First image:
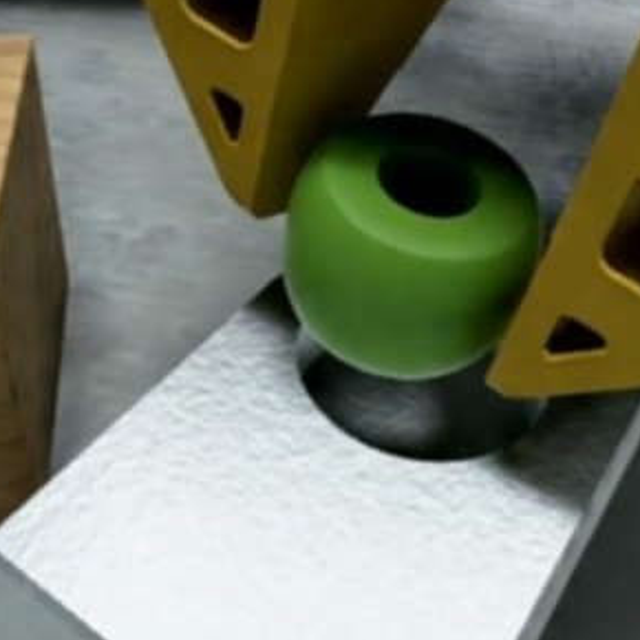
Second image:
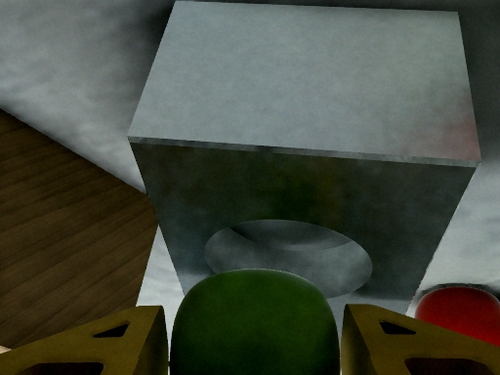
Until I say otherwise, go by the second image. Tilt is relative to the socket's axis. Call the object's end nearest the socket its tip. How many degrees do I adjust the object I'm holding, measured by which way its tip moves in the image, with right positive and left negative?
7.6°
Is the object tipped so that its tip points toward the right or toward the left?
Its tip points toward the left.
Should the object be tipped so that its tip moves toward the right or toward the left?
Its tip should move toward the right.
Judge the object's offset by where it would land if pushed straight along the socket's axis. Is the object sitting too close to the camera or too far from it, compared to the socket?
Too far
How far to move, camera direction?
0.8 mm toward the camera.
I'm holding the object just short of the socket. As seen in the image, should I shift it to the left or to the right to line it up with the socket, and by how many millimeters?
To the right, 5.2 mm
